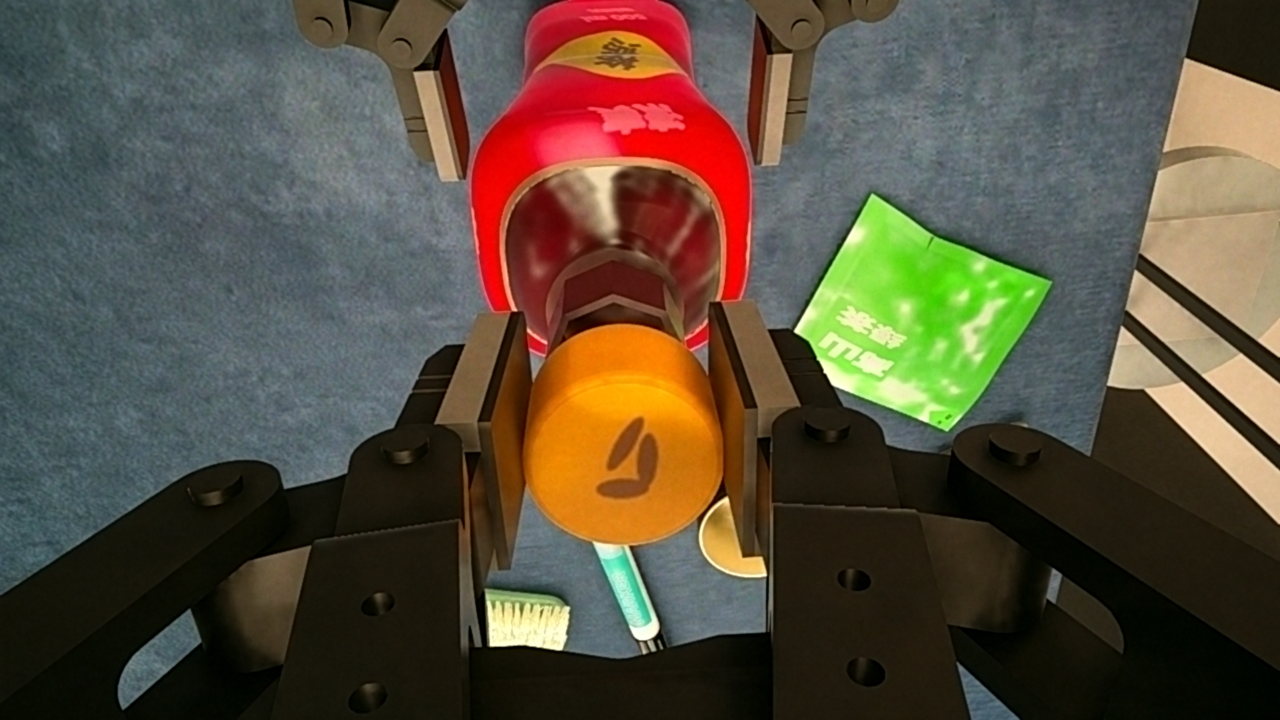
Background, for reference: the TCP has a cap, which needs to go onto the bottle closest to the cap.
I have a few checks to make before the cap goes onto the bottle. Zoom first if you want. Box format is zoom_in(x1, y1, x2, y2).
zoom_in(430, 130, 770, 470)
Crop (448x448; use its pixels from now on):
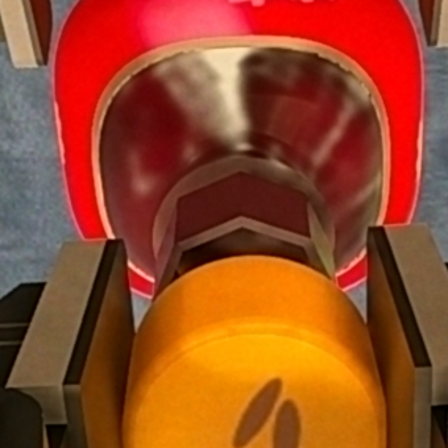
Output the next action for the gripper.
Swing the cap's back end 6° away from the camera, pivoting on its leading end. Shift the cap 2.0 mm toward the camera. Then guide it straight on.
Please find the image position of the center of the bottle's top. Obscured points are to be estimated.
[245, 300]
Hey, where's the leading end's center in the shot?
[252, 366]
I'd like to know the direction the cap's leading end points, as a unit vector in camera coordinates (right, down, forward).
[-0.04, -0.43, 0.90]
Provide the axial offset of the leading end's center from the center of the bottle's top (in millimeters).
12.7 mm
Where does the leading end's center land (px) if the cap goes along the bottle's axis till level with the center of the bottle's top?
[251, 313]
